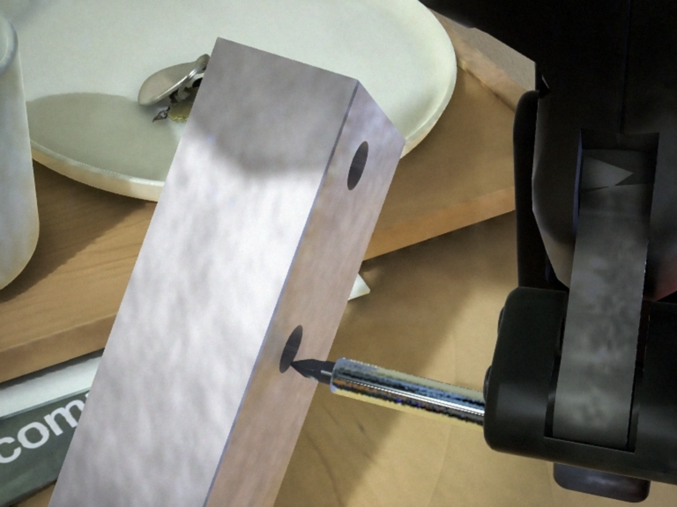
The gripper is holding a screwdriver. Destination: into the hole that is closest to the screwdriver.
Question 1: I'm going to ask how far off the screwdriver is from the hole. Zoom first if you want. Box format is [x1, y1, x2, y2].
[230, 270, 400, 440]
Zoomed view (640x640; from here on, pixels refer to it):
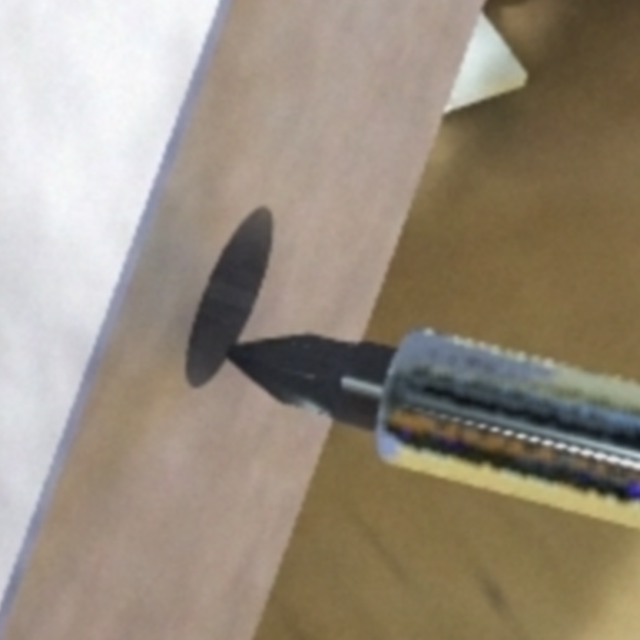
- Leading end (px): (228, 350)
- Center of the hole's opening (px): (230, 297)
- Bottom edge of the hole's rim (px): (193, 388)
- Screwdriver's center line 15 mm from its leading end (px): (429, 401)
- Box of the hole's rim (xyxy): [185, 206, 273, 388]
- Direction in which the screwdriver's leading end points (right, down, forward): [-0.94, -0.20, 0.28]
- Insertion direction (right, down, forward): [-0.91, -0.33, 0.26]
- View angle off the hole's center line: 74.6°
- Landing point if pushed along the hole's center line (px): (210, 343)

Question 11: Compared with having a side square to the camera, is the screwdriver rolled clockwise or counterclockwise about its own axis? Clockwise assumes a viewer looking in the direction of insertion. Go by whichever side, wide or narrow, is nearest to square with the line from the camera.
Counterclockwise

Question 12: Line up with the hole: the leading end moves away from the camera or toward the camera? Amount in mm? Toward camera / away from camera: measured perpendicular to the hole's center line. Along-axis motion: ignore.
0 mm

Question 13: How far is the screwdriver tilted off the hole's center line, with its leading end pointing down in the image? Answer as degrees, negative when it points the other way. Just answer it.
7.6

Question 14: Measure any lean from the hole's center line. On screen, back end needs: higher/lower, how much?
Lower, 7.6°

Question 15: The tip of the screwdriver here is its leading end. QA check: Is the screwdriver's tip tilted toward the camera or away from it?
The tip is tilted 2.6° away from the camera.
